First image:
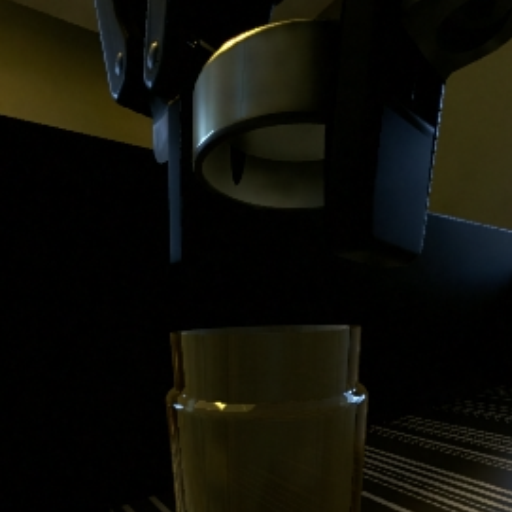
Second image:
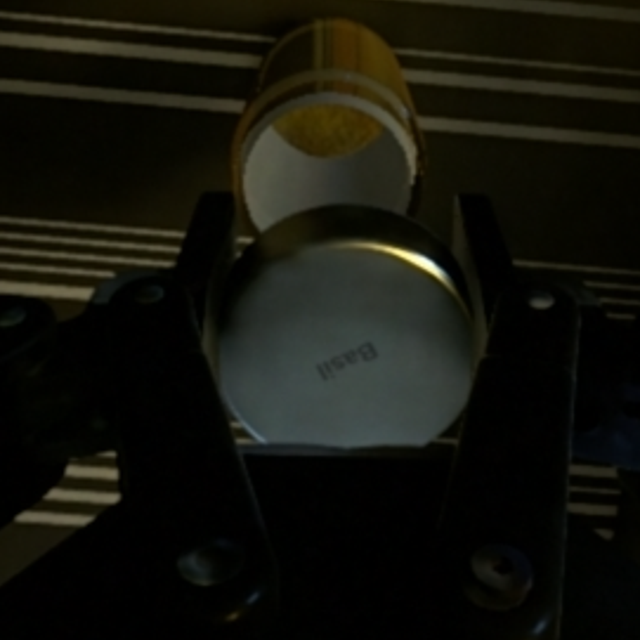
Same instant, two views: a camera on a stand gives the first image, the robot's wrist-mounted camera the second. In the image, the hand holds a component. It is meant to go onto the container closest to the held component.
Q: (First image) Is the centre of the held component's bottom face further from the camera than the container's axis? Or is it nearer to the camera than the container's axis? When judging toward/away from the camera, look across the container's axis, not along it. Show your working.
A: The first image: leading end at [296, 178], container at [265, 382]
The second image: leading end at [345, 315], container at [327, 167]
Let g be the gap along the axis, d the offset away from the first image's camera, and s the offset to the right in the first image
s ≈ 6.9 mm
In the first image it looks 43.4 mm out along the axis: 0.98 g + 0.18 d - 0.01 s = 43.4
In the second image it looks 3.5 mm across the axis (right is positive): 0.7 d - 0.72 s = 3.5
Solving: g = 42.1 mm, d = 12.1 mm
So: further
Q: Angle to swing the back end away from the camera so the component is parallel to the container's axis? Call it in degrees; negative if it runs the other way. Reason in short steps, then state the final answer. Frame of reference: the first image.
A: If it were straight, the component would be seen about 107° from end-on
It's seen about 111° from end-on
Its back end leans 111 - 107 = 4° further from the camera, so its leading end points nearer to the camera
So: -4
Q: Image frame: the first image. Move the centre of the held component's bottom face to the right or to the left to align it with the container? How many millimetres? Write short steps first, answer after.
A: Leading end at [296, 178], container at [265, 382]
Gap along the axis ≈ 42.0 mm
Pushed straight on, it lands at [294, 373]
Its miss has a component of 29.6 px to the right
Scale that way ≈ 4.29 px/mm
Offset = 29.6 / 4.29 = 6.9 mm
So: 6.9 mm left
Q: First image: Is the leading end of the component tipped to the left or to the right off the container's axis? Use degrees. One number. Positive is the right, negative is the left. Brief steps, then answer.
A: Leading end at [296, 178]
10 mm back along its center line: [300, 123]
If it were straight, that would be at [297, 122]
The difference has a component of 3.2 px to the right
At about 4.89 px/mm, that's 3.2 / 4.89 = 0.7 mm
Its back end leans asin(0.7 / 10) = 4° that way, so its leading end points to the left
So: -4
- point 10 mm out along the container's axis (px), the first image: [264, 335]
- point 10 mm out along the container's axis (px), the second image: [327, 182]
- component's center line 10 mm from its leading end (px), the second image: [346, 349]
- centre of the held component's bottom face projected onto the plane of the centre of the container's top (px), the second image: [343, 225]
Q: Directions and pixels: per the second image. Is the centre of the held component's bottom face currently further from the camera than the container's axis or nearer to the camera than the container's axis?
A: further
